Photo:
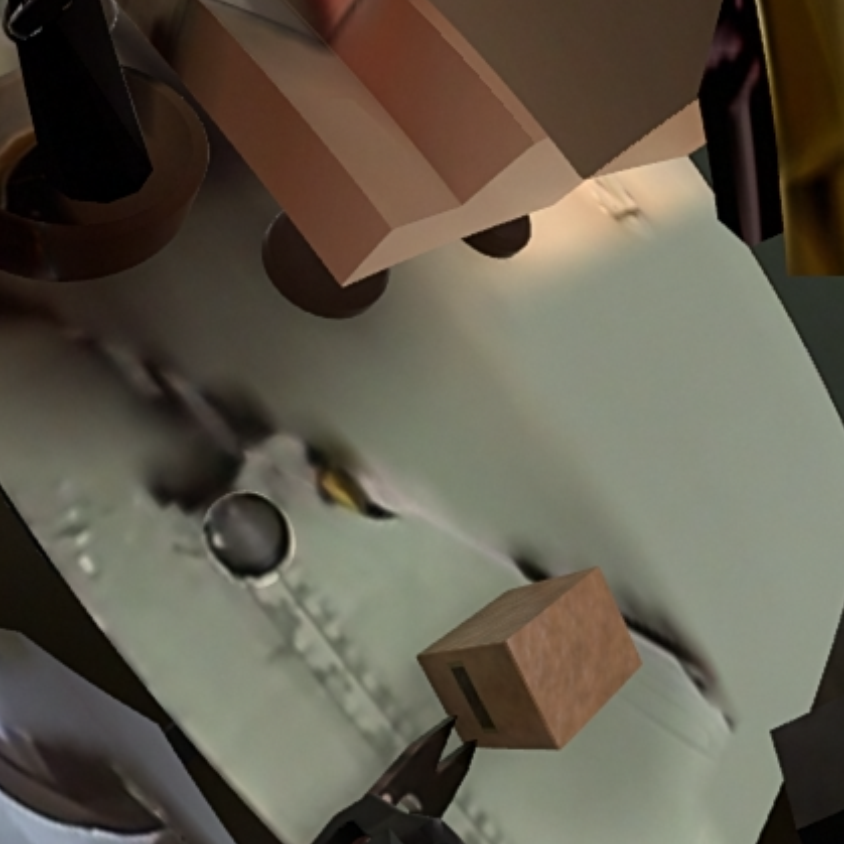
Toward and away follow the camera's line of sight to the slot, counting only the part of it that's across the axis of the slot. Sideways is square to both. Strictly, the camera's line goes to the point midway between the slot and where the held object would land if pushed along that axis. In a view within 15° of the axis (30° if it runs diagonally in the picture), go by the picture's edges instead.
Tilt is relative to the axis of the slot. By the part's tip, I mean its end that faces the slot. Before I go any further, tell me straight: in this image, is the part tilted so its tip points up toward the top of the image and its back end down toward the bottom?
Yes
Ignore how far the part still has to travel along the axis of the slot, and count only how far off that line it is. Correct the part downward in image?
No
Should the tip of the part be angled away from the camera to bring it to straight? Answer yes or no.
no
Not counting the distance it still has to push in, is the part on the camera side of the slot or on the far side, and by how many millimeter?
On the far side, 11.8 mm.
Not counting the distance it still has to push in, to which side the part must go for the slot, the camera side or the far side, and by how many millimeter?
To the camera side, 11.8 mm.
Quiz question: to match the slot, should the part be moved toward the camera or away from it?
Toward it
